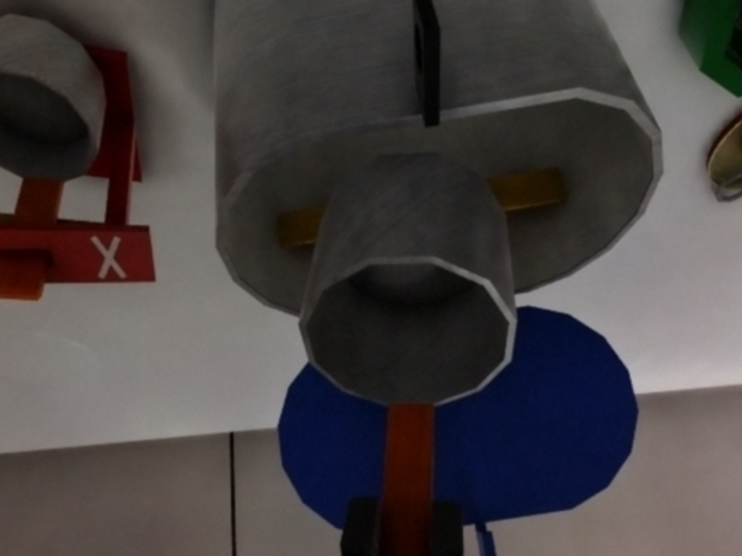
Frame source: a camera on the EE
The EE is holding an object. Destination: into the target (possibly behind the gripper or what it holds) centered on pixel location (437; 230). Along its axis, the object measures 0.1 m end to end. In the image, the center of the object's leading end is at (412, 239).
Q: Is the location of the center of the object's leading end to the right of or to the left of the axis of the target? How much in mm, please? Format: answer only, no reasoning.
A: 8.7 mm left
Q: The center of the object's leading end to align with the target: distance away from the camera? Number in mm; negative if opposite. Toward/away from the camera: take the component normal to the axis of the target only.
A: 10.3
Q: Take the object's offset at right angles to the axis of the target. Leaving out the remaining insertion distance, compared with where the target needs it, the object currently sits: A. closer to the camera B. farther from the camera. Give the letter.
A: A
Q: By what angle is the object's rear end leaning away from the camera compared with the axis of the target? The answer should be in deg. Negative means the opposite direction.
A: -13
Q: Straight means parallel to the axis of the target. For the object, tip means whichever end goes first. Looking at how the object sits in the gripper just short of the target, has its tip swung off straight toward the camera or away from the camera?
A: Its tip has swung 13° away from the camera.
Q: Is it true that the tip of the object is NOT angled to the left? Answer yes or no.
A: yes
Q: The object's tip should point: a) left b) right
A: a
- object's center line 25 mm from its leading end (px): (409, 292)
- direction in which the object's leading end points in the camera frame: [0.07, -0.81, 0.58]
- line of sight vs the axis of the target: 48 deg
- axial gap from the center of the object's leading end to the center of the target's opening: 10.4 mm
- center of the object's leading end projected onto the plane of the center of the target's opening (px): (407, 216)
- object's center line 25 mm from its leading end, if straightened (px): (425, 302)
